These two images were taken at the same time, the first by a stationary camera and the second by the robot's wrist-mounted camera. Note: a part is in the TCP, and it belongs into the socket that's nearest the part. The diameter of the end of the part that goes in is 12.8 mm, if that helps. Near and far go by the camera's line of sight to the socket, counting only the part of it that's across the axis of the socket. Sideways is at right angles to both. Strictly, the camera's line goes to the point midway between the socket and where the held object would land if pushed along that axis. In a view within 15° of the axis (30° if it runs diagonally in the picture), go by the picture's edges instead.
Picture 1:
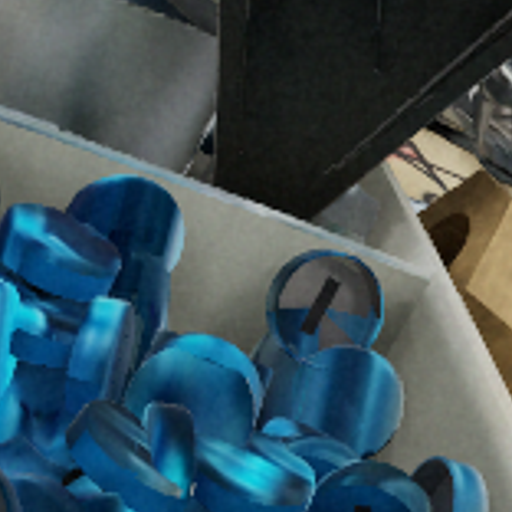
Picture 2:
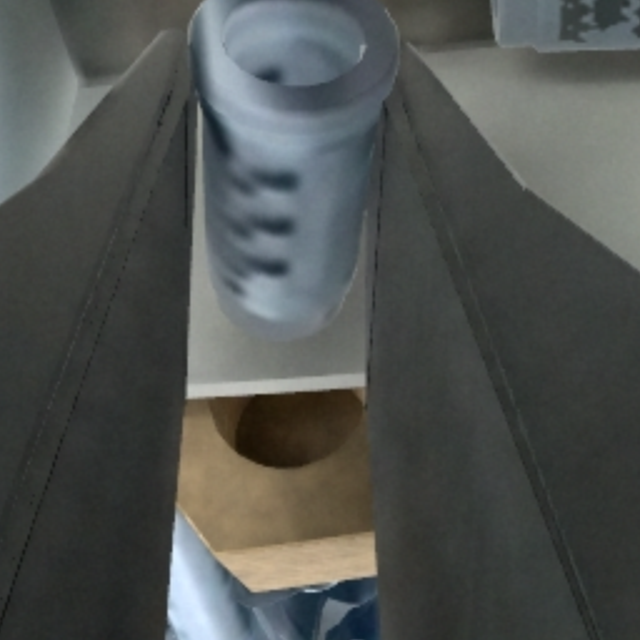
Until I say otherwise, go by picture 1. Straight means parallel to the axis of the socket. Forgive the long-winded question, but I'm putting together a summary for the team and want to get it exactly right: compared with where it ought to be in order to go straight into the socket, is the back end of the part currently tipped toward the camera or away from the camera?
Away

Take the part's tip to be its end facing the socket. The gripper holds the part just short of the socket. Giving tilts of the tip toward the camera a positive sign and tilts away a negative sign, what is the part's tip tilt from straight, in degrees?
+10°

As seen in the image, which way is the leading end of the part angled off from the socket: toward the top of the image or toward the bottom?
top

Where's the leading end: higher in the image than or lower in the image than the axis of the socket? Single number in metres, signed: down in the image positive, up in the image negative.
0.0056

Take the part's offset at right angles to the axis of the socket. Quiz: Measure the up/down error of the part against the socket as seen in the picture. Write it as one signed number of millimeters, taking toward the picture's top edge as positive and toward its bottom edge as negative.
-5.6 mm

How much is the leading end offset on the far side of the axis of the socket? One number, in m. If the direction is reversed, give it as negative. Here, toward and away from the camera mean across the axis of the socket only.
0.0019

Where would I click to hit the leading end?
[362, 232]

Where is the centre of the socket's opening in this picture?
[436, 249]

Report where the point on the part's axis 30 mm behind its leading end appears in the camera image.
[199, 143]

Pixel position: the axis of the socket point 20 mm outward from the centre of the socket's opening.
[348, 175]

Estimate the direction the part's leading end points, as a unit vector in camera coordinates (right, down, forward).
[0.89, 0.46, 0.05]

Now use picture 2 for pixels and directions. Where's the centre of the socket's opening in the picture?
[286, 390]

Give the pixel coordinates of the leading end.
[280, 287]

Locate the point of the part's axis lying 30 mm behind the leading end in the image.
[294, 33]

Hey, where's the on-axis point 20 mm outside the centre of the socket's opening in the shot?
[260, 314]

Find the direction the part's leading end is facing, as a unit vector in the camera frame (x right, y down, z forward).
[-0.10, 0.70, 0.71]

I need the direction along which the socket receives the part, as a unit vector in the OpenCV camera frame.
[0.03, 0.53, 0.85]

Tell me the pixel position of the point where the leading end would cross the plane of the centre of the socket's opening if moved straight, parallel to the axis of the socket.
[292, 332]

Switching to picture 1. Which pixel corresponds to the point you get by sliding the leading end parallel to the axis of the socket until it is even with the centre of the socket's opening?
[411, 272]
